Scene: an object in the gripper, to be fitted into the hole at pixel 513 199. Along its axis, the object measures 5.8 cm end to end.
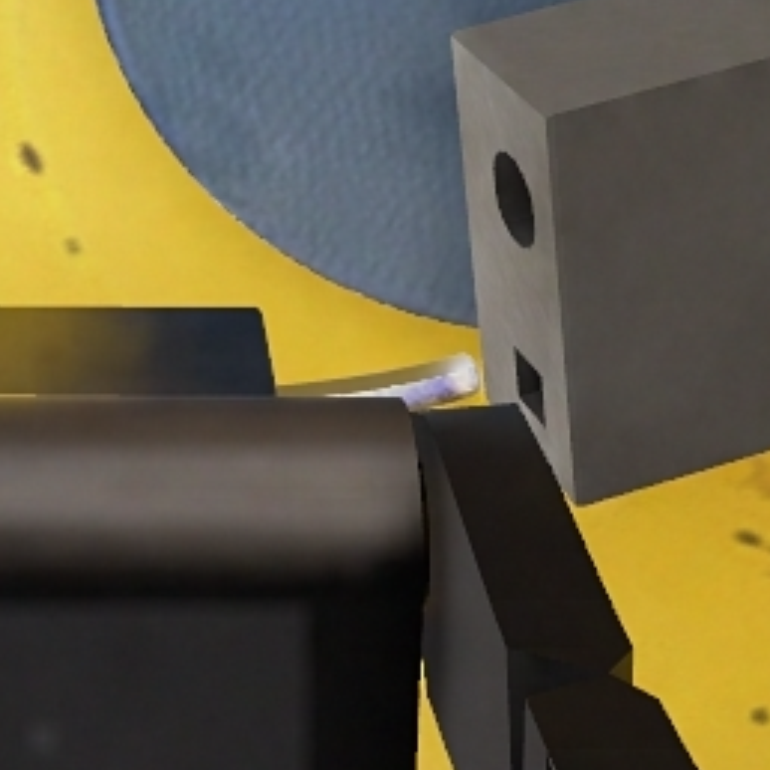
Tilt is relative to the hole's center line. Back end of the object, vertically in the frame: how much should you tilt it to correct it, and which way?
8.1°, down
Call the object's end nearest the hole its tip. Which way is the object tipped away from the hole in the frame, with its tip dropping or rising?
dropping
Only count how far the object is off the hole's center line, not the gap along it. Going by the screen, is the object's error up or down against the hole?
The error is down on the screen.
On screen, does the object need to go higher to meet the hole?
Yes
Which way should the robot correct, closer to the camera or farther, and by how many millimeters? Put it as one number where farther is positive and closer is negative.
+2 mm
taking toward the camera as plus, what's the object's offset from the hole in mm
+2 mm
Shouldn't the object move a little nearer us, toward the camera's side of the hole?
No
